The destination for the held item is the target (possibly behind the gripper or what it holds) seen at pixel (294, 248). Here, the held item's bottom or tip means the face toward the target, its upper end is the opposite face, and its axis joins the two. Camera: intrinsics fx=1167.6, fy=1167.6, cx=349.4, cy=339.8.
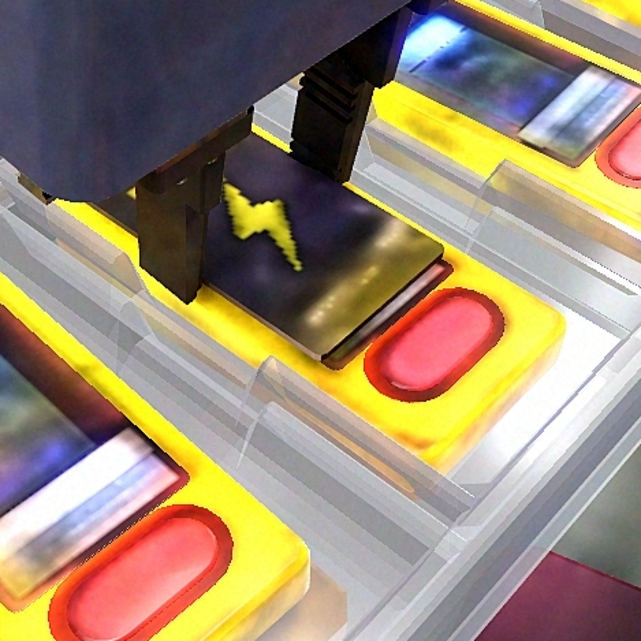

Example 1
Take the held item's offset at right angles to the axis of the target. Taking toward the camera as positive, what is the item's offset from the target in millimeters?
-9.1 mm
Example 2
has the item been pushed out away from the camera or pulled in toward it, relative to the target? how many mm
pushed out away from the camera, 9.1 mm
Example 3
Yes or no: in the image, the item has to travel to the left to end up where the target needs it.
No
